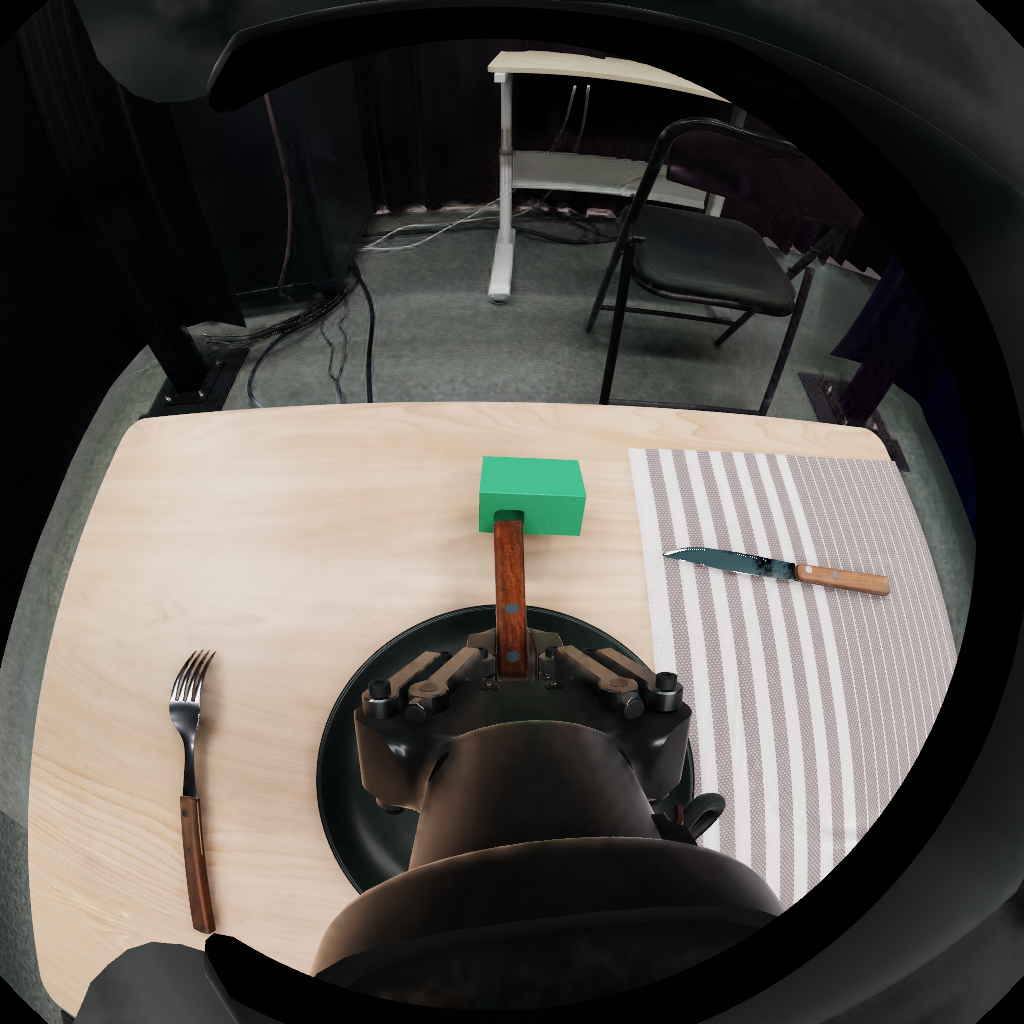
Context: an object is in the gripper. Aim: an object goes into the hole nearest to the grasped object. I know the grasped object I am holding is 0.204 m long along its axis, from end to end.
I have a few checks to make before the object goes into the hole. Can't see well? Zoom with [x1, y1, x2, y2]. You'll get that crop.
[410, 470, 560, 620]
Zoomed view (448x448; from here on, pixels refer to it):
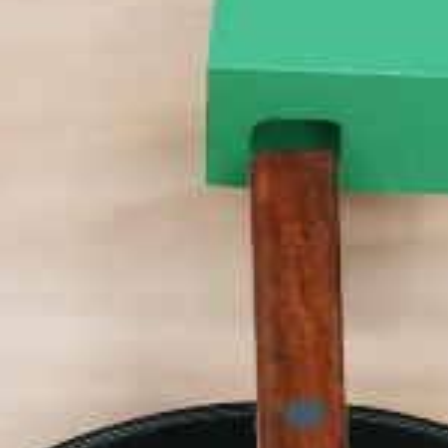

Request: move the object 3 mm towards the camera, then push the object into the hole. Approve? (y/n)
No. Tilt the object's rear end 8° towards the camera, pivoting on its leading end. Then make that move, and slide it straight in.

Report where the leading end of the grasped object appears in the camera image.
(293,166)

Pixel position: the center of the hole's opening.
(295,143)

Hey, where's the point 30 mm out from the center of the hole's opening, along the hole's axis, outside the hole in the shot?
(294,245)

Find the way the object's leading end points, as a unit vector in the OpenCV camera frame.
[-0.03, -0.70, 0.72]

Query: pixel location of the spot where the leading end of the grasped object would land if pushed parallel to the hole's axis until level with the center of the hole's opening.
(293,157)

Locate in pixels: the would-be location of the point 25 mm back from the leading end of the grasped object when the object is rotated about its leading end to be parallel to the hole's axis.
(292,251)

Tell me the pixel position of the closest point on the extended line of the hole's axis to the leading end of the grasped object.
(295,152)
